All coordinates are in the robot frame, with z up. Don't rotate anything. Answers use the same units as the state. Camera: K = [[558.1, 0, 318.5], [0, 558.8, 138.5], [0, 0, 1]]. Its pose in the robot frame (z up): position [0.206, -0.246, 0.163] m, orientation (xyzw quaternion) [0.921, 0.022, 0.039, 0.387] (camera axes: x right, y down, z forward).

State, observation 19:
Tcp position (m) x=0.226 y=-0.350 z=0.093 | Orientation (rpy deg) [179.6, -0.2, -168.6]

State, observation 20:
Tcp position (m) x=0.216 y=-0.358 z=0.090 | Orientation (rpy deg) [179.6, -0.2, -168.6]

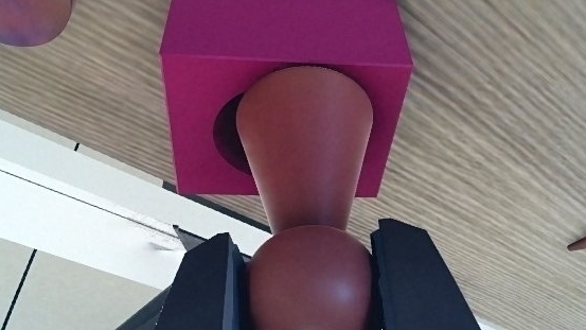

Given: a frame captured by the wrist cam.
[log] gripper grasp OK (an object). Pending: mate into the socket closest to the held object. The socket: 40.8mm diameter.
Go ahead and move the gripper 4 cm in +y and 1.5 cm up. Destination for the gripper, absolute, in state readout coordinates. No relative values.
x=0.216 y=-0.318 z=0.105
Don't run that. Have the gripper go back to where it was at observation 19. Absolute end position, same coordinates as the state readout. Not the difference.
x=0.226 y=-0.350 z=0.093
